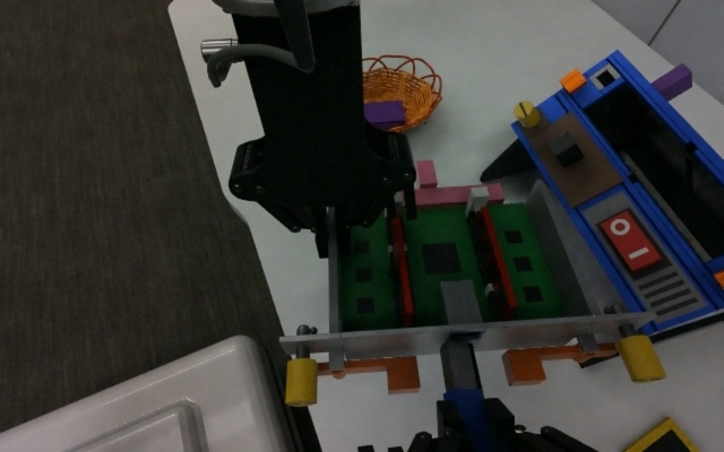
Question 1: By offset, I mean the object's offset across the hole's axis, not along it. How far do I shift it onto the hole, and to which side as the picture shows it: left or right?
6 mm to the right

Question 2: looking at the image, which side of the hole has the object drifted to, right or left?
left

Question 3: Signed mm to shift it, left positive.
-6 mm
